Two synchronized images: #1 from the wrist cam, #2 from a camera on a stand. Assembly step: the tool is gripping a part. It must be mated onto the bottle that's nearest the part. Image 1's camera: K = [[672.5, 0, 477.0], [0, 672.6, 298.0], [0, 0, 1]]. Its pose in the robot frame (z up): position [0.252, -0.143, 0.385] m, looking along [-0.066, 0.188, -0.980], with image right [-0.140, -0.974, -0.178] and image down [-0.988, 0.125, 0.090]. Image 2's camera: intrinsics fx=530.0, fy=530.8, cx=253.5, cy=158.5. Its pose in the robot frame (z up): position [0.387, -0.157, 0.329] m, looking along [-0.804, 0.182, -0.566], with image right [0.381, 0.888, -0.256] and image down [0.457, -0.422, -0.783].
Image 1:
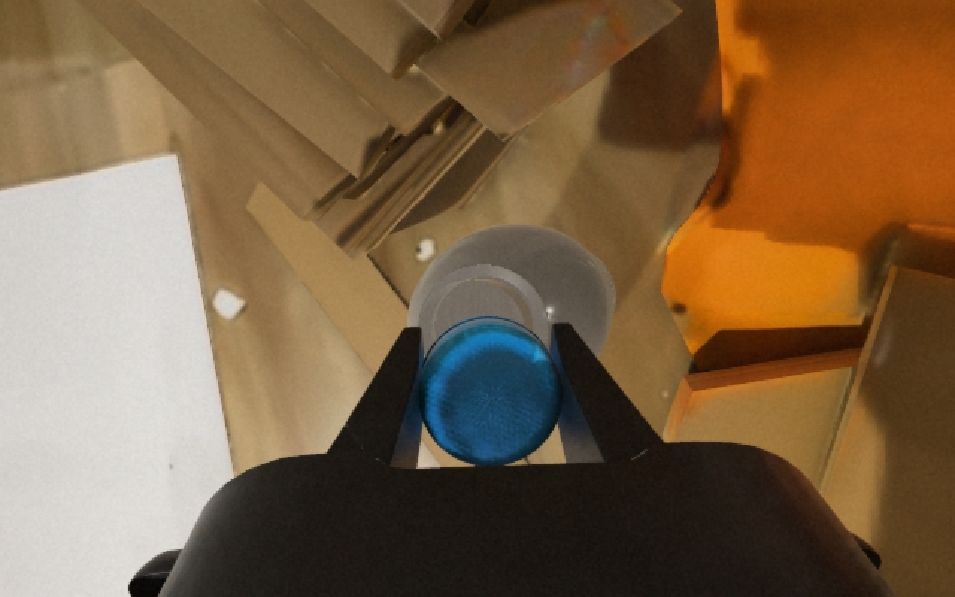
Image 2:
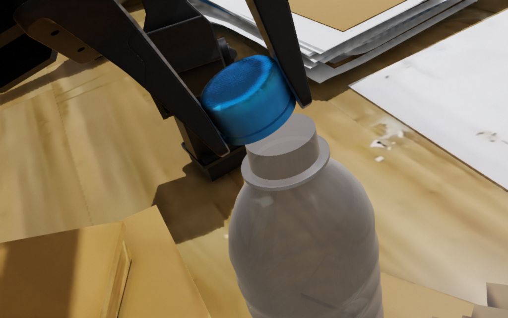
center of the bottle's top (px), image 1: [471, 333]
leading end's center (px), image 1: [487, 382]
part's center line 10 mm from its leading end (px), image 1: [490, 391]
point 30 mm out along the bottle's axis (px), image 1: [443, 354]
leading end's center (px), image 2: [256, 114]
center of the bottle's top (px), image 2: [279, 133]
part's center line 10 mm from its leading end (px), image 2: [244, 94]
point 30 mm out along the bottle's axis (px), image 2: [258, 58]
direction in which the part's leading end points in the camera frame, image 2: [0.45, 0.68, 0.58]
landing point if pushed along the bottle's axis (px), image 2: [259, 123]
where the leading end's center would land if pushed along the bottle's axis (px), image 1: [490, 378]
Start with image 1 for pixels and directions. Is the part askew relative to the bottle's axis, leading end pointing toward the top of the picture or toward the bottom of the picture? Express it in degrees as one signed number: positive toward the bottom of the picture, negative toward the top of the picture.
+1.0
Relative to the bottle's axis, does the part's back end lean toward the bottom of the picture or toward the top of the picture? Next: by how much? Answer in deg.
1.0° up
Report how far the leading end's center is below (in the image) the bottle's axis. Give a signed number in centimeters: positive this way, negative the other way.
+1.1
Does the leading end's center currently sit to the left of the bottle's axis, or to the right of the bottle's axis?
right
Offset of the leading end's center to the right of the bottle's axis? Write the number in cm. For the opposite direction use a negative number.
+0.5
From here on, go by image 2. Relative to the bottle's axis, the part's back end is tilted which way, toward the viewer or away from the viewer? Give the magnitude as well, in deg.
2.7° toward
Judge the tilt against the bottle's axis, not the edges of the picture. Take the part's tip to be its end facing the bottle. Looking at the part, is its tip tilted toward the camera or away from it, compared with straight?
away
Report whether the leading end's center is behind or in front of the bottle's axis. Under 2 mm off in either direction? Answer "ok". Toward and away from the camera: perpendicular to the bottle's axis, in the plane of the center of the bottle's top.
behind
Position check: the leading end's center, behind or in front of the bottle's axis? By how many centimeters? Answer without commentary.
1.0 cm behind
